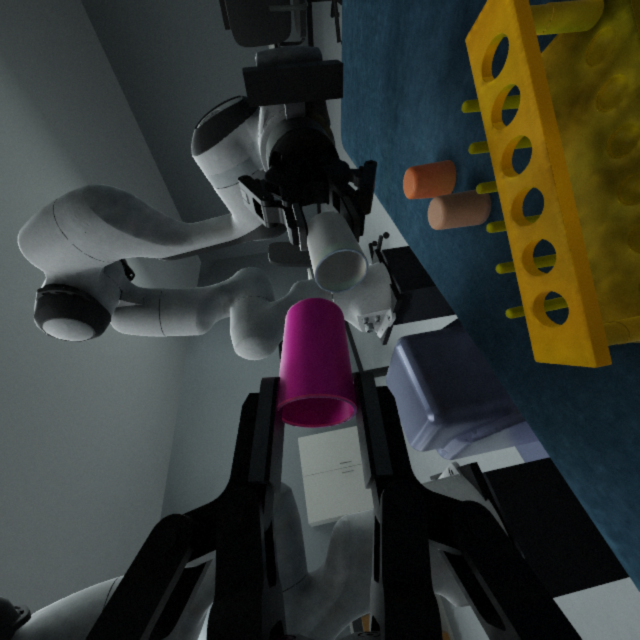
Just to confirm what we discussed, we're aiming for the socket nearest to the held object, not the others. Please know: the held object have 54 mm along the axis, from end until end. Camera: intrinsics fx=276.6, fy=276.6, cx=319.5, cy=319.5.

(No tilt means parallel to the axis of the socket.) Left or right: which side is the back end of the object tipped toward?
Left
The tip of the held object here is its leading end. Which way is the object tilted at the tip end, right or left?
Right
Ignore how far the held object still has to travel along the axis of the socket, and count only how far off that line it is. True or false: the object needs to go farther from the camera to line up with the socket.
True
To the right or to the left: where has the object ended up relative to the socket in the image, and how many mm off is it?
To the left, 22.0 mm
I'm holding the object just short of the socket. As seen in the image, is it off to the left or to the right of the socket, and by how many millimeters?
To the left, 22.0 mm
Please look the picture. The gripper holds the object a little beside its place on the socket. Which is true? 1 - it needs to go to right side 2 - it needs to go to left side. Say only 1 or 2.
1
